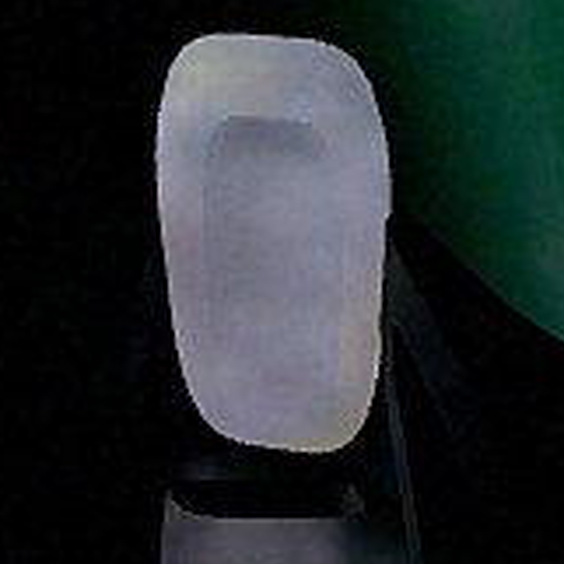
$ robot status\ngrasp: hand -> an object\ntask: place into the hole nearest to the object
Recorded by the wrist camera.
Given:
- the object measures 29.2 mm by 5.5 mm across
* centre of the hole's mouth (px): (269, 500)
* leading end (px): (277, 440)
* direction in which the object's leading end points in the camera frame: [0.03, 0.87, 0.49]

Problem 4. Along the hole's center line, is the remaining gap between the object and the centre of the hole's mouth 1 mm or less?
no
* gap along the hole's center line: 7.6 mm
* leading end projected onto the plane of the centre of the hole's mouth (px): (265, 472)

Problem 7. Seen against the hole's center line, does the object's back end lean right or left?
left

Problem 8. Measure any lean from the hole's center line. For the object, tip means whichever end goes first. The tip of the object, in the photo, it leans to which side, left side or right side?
right

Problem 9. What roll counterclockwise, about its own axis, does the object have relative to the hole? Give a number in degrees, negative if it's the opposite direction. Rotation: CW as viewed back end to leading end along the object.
-22

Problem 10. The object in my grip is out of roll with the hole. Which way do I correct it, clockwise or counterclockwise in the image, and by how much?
Counterclockwise, by 22°.

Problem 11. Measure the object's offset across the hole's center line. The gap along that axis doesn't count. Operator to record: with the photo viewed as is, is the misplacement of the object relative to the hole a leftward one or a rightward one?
Leftward

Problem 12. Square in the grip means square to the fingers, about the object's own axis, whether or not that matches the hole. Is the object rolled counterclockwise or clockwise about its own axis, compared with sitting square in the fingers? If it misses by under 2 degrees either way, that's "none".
clockwise

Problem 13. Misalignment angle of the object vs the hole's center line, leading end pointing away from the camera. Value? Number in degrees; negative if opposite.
12

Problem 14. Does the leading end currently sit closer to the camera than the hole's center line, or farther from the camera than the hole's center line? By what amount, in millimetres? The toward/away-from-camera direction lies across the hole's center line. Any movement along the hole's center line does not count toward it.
5.6 mm farther

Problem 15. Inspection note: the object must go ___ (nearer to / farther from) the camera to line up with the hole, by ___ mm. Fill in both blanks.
Nearer to, 5.6 mm
